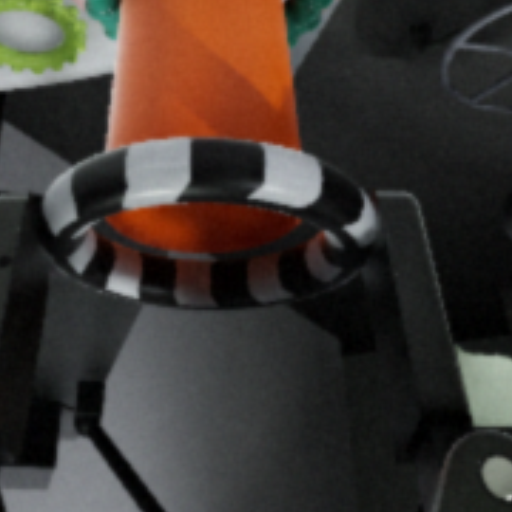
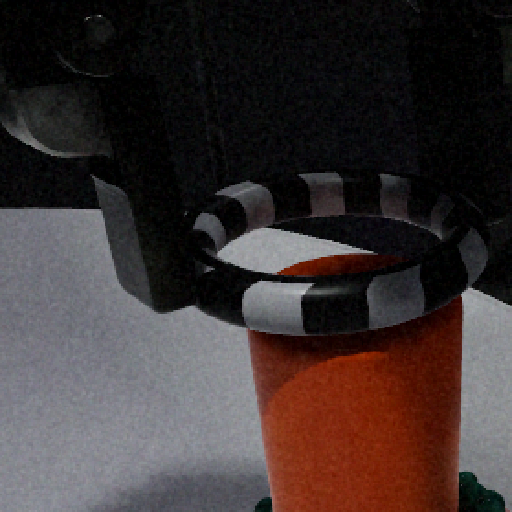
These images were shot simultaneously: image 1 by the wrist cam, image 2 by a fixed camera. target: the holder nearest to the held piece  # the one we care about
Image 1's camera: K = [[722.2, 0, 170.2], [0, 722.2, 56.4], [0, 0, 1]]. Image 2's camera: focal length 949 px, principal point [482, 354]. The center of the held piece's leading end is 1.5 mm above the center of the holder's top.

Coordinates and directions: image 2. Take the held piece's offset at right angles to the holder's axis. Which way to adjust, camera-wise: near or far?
Near.
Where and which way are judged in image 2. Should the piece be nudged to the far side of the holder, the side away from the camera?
No
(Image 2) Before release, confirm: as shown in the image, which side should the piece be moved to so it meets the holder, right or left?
Right
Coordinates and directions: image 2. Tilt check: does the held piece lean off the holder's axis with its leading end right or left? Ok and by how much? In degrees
0°
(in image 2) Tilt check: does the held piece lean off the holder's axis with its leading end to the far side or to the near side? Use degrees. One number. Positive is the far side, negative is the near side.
0
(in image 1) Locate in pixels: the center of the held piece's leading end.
[203, 209]
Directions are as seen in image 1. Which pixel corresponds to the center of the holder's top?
[203, 221]
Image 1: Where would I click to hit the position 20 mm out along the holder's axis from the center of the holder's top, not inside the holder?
[204, 326]
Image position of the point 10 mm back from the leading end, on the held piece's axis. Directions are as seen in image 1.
[203, 261]
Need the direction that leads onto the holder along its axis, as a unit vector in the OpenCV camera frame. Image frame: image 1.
[0.02, -0.81, 0.59]
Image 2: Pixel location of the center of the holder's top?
[354, 292]
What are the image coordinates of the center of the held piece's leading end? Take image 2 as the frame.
[330, 266]
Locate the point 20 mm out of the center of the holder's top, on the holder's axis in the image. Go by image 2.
[348, 190]
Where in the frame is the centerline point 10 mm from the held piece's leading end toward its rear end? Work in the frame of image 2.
[327, 218]
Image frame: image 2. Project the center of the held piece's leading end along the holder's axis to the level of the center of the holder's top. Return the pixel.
[331, 274]
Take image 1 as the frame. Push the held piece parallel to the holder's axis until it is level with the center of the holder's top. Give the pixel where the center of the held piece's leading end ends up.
[203, 201]
